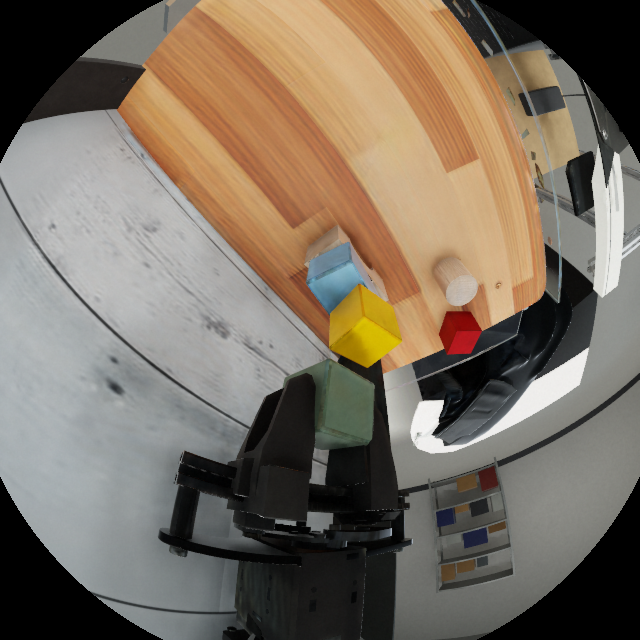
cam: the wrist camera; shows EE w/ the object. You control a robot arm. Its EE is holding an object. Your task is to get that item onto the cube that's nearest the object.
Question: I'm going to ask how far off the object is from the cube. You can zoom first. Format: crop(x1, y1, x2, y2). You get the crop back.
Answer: crop(250, 280, 460, 490)
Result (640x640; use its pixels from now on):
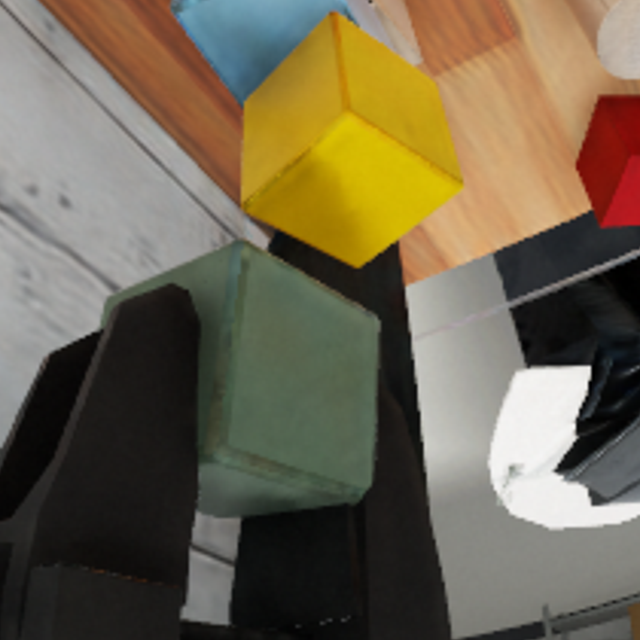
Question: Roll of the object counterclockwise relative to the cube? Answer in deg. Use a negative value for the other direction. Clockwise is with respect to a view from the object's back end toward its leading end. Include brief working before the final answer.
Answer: Across its leading end, its midline runs from (165, 265) to (306, 338)
Matched to the cube, that would run from (156, 269) to (315, 334)
So it's rolled about 9° clockwise
Final answer: -9
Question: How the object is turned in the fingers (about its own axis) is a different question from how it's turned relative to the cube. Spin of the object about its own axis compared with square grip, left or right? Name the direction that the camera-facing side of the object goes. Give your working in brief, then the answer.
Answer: Across its leading end, its midline runs from (165, 265) to (306, 338)
Square in the fingers, that would run from (158, 268) to (313, 335)
So it's rolled about 6° right
Final answer: right
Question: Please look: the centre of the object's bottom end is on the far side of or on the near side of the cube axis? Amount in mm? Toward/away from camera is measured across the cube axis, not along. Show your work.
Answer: Leading end at (240, 305), cube at (353, 200)
Gap along the axis ≈ 22.3 mm
Pushed straight on, it lands at (243, 196)
Its miss has a component of 10.5 px to the near side
Scale that way ≈ 4.13 px/mm
Offset = 10.5 / 4.13 = 2.5 mm
Final answer: near side, 2.5 mm
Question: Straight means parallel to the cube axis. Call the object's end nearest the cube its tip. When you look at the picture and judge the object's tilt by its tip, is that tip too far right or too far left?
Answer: The tip is too far right.
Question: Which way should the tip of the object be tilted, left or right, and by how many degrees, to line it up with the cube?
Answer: Left, 6 degrees
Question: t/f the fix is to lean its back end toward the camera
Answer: true
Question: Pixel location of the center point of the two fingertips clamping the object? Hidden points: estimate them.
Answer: (231, 363)
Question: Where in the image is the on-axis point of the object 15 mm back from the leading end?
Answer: (229, 400)
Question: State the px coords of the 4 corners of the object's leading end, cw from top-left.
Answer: (102, 292), (242, 230), (383, 313), (239, 358)
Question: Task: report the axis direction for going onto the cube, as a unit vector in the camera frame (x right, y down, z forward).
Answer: [0.05, -0.65, 0.76]
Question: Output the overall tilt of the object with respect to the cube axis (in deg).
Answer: 11°
